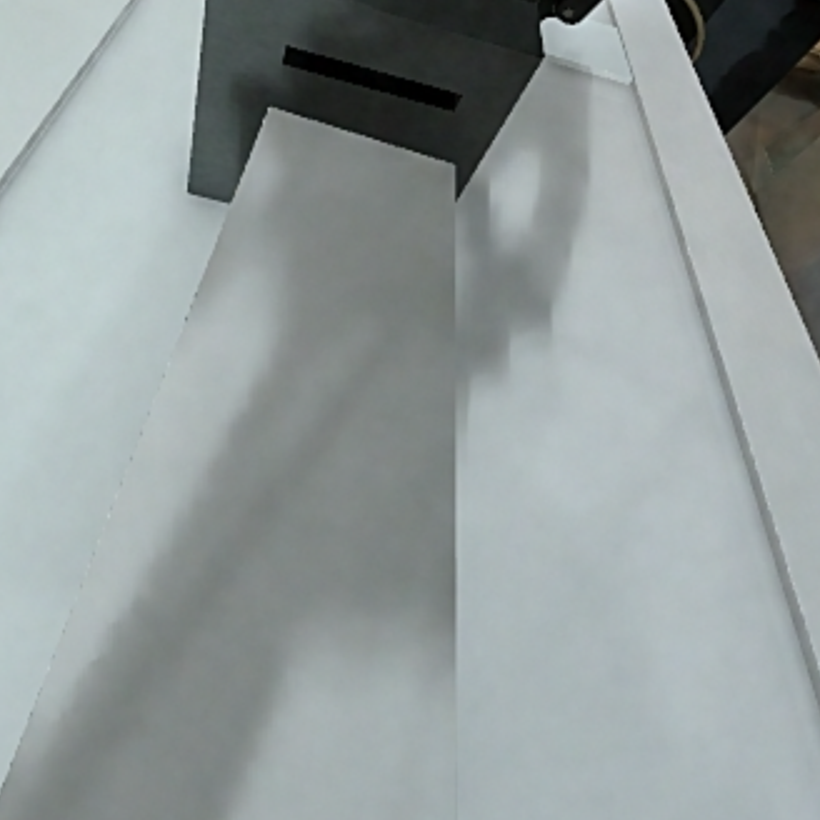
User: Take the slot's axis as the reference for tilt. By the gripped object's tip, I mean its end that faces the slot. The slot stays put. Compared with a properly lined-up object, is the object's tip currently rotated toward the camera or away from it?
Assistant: The tip is rotated 5° away from the camera.

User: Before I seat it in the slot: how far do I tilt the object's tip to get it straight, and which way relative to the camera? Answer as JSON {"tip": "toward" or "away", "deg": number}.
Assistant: {"tip": "toward", "deg": 5}

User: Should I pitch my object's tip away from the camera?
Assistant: No.

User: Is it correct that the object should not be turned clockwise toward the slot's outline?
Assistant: Yes

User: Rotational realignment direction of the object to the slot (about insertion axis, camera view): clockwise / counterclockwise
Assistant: counterclockwise
